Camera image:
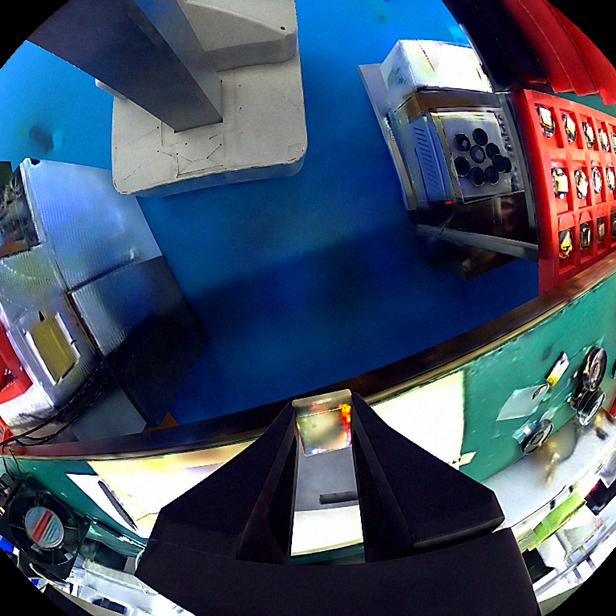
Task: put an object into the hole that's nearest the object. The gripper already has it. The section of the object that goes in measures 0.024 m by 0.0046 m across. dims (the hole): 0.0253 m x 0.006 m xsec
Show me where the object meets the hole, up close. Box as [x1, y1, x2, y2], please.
[260, 380, 430, 550]
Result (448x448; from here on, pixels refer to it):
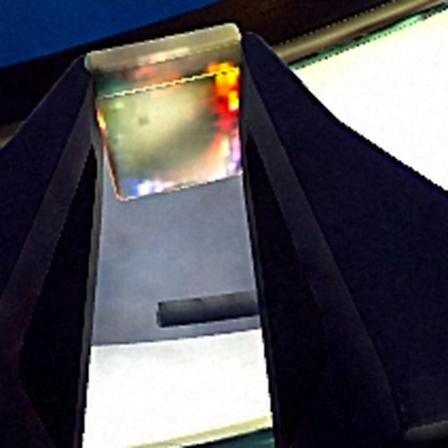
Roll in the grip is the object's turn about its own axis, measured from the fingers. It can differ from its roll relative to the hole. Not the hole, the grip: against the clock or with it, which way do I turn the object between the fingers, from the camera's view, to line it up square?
with
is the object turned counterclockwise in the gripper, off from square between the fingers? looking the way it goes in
yes
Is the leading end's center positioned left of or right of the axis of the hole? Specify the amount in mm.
5 mm left
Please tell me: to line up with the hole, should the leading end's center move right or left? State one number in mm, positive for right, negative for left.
5
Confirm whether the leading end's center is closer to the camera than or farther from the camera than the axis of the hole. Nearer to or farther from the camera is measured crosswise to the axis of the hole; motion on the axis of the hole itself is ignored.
Farther
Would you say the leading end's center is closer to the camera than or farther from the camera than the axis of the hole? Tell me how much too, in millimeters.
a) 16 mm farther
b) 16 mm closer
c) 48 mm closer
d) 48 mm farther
a
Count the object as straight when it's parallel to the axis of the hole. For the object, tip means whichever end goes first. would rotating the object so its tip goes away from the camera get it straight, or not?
no
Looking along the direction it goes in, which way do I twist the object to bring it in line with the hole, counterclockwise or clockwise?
Twist it 8° clockwise.
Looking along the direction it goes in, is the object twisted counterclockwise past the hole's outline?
Yes.
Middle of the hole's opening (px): (224, 307)
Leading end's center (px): (181, 180)
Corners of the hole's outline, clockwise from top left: (155, 302), (290, 283), (295, 309), (156, 328)
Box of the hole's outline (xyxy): [155, 283, 295, 328]
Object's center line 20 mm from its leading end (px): (171, 105)
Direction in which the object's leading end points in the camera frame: [0.13, 0.92, 0.36]
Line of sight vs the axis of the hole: 30 deg
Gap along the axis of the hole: 21 mm
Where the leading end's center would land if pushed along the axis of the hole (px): (190, 245)
